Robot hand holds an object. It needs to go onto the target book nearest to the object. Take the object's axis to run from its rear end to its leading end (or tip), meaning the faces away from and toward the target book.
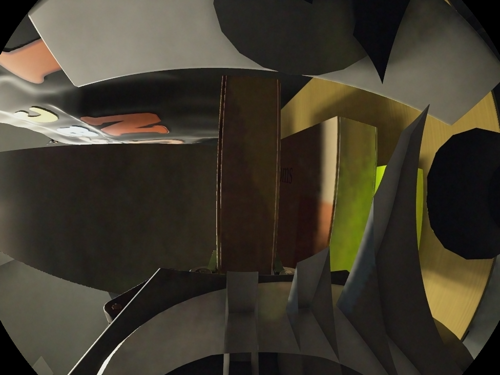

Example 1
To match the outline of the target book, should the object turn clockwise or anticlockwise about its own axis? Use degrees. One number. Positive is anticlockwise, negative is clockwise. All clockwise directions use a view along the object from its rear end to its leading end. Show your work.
Across its leading end, its midline runs from (253, 324) to (261, 114)
Matched to the target book, that would run from (253, 323) to (261, 113)
So it's rolled about 1° anticlockwise
Answer: -1

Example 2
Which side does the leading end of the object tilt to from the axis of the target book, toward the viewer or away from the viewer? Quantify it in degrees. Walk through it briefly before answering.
If it were straight, the object would be seen about 77° from end-on
It's seen about 81° from end-on
Its rear end leans 81 - 77 = 4° away from the viewer, so its leading end points toward the viewer
Answer: Toward, 4°

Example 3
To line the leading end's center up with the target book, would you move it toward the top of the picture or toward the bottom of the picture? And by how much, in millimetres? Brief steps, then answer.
Leading end at (257, 235), target book at (282, 245)
Gap along the axis ≈ 25.2 mm
Pushed straight on, it lands at (278, 234)
Its miss has a component of 10.6 px toward the top of the picture
Scale that way ≈ 0.88 px/mm
Offset = 10.6 / 0.88 = 12.0 mm
Answer: Down, 12.0 mm

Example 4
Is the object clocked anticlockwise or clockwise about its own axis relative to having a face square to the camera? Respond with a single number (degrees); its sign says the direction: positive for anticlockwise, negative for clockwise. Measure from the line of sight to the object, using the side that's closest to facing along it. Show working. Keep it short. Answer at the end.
Across its leading end, its midline runs from (253, 324) to (261, 114)
Square to the camera, that would run from (257, 342) to (256, 128)
So it's rolled about 18° clockwise
Answer: -18
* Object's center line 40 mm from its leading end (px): (221, 235)
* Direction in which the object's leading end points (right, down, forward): [0.99, 0.02, 0.11]
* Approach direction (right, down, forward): [0.98, 0.05, 0.18]
